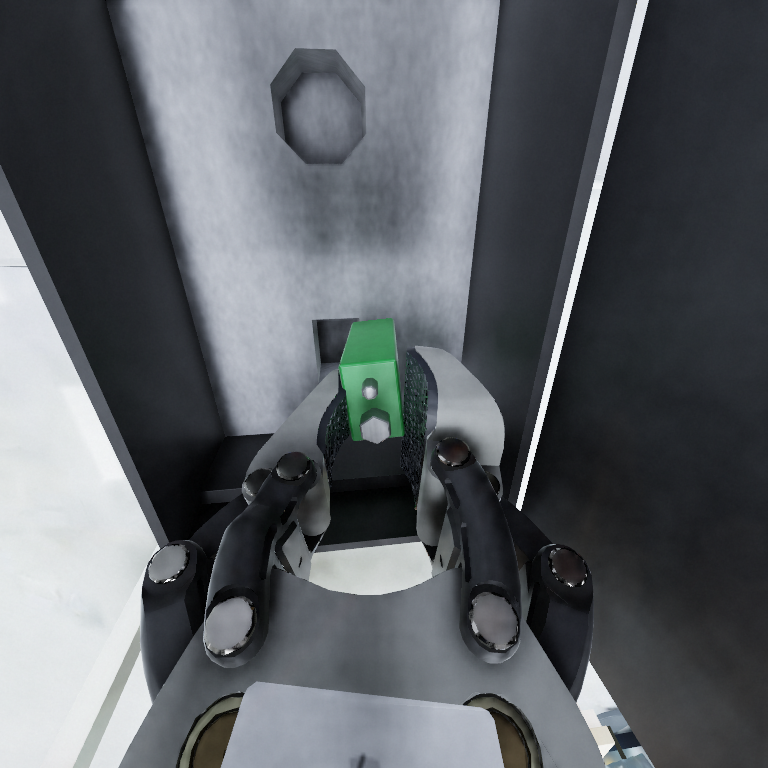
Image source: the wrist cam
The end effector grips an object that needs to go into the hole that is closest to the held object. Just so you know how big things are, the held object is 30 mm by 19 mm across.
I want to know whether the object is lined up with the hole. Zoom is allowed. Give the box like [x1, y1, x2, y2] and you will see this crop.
[260, 260, 470, 470]
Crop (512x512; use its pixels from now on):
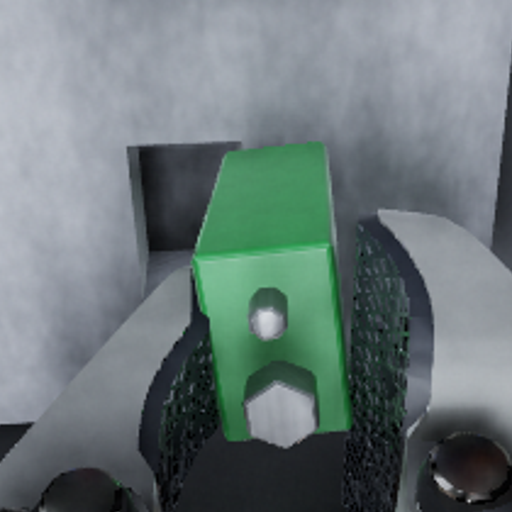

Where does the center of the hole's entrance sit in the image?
(190, 224)

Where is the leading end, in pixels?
(284, 221)

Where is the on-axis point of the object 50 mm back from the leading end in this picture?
(275, 350)

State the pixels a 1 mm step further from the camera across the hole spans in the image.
4.9

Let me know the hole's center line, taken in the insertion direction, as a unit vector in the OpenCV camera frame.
[-0.11, -0.47, 0.88]

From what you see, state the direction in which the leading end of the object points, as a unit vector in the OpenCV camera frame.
[0.00, -0.44, 0.90]

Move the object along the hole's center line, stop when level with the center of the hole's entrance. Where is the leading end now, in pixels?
(283, 215)

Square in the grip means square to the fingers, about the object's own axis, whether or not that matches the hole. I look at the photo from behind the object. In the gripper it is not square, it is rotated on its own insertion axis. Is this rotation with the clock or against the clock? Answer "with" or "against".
against

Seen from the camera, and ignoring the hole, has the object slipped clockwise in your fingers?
No

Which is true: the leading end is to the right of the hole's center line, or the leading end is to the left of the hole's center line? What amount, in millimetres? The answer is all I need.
Right, 17.8 mm

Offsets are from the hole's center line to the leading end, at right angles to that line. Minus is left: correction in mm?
-17.8 mm

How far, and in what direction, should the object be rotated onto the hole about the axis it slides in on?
6.1 degrees clockwise

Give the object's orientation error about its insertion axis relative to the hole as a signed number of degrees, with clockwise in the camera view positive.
-6.1°

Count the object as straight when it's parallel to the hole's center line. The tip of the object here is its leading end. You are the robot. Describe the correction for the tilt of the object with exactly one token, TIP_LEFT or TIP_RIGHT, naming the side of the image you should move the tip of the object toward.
TIP_LEFT

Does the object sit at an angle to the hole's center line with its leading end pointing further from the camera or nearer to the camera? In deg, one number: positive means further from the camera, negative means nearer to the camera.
2.5

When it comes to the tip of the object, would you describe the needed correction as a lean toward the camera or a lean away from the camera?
Toward
